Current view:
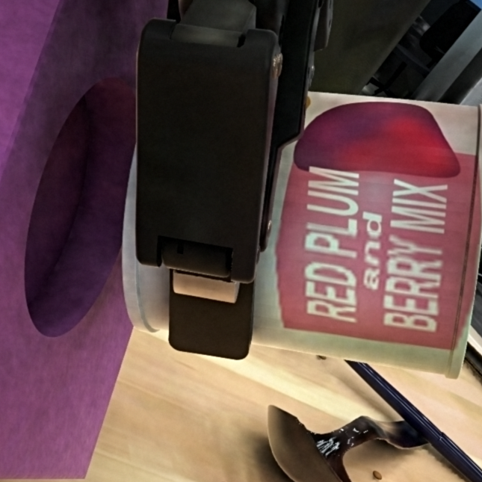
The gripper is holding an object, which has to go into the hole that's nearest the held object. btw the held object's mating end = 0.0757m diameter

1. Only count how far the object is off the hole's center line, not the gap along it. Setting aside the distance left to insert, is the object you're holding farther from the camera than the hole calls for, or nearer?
Farther

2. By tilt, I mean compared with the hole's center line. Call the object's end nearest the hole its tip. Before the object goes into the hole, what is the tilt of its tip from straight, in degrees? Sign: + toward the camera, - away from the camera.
+3°

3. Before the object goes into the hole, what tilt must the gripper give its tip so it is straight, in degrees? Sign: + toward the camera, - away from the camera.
-3°

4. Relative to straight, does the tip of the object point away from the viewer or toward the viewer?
toward

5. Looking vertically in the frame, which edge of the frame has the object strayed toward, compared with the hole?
The top edge

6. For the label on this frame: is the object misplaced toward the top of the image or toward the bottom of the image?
Top

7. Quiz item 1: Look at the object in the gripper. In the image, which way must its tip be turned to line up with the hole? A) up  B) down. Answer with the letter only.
A

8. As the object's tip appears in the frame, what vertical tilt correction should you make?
Tip tilted up

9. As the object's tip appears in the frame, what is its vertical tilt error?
Tip tilted down
